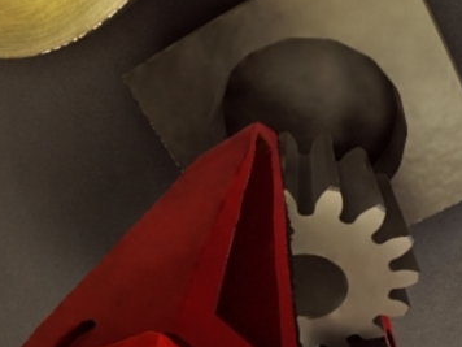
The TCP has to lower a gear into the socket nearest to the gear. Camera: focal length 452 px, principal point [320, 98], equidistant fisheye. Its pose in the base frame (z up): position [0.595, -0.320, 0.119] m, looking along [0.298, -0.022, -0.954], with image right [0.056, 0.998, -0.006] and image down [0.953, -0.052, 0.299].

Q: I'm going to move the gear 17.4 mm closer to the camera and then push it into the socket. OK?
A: Not yet. Tilt the gear's tail end 3 degrees left, pivoting on its leading end. Then make that move, and slide it straight in.
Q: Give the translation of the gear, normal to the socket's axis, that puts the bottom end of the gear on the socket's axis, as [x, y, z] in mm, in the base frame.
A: [-17.3, 2.0, 0.0]
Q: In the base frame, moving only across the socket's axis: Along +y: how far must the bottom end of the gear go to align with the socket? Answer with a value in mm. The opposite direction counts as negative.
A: 2.0
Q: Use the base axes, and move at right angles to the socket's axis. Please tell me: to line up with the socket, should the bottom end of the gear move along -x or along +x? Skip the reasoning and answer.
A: -x
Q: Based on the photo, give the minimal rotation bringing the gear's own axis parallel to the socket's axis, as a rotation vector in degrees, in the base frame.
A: [3, 1, 0]
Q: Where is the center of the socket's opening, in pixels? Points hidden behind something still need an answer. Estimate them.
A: [307, 137]
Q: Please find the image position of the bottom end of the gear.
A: [302, 216]
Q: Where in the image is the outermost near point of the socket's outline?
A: [315, 36]
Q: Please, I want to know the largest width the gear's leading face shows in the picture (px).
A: 183
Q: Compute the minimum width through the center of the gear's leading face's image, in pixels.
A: 156
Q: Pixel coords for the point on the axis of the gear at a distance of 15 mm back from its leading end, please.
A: [303, 254]
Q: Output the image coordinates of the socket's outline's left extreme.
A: [208, 128]
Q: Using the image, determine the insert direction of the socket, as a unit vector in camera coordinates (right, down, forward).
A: [0.01, -0.30, 0.95]
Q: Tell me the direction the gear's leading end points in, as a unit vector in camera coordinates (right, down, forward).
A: [-0.04, -0.28, 0.96]
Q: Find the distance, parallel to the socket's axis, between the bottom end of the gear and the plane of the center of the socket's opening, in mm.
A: 5.3 mm
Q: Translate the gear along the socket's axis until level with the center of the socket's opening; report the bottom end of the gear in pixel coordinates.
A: [303, 204]
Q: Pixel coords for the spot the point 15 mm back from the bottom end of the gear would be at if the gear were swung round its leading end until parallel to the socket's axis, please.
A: [299, 255]
